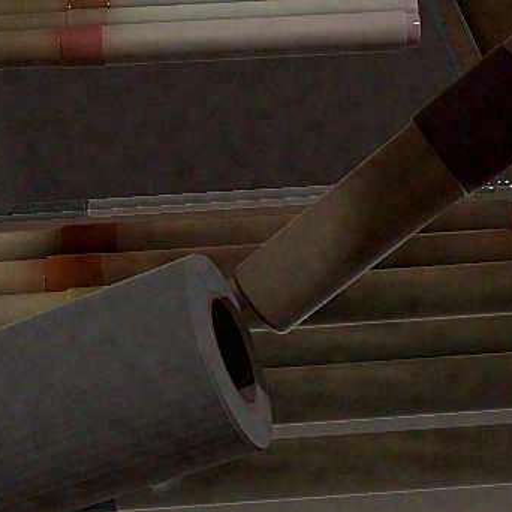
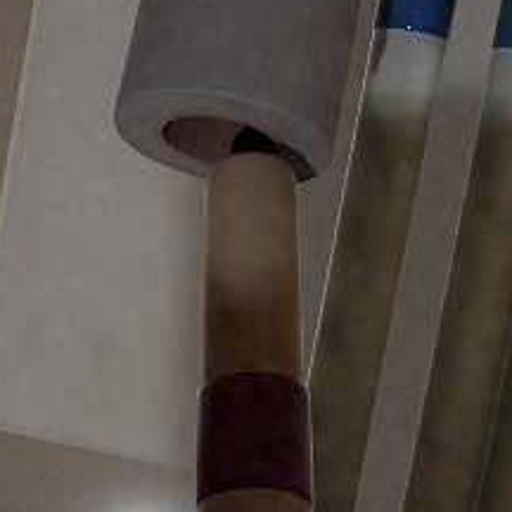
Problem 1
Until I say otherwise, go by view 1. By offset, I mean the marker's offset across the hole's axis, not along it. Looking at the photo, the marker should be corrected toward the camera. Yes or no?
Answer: Yes

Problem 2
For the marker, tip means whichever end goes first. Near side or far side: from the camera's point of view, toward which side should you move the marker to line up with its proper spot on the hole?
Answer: Near side

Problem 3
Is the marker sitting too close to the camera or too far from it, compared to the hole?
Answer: Too far

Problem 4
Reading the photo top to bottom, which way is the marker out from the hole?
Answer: Toward the top

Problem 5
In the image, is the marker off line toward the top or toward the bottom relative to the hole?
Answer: Toward the top

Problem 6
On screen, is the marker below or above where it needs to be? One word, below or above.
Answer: above

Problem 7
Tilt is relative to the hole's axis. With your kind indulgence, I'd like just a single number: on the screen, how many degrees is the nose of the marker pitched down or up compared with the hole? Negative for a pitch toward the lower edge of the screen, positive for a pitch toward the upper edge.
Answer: -18.4°

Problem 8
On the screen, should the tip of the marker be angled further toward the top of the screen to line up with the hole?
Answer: Yes

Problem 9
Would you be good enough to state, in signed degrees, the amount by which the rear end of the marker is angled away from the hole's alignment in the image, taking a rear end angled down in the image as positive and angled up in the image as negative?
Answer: -18.4°
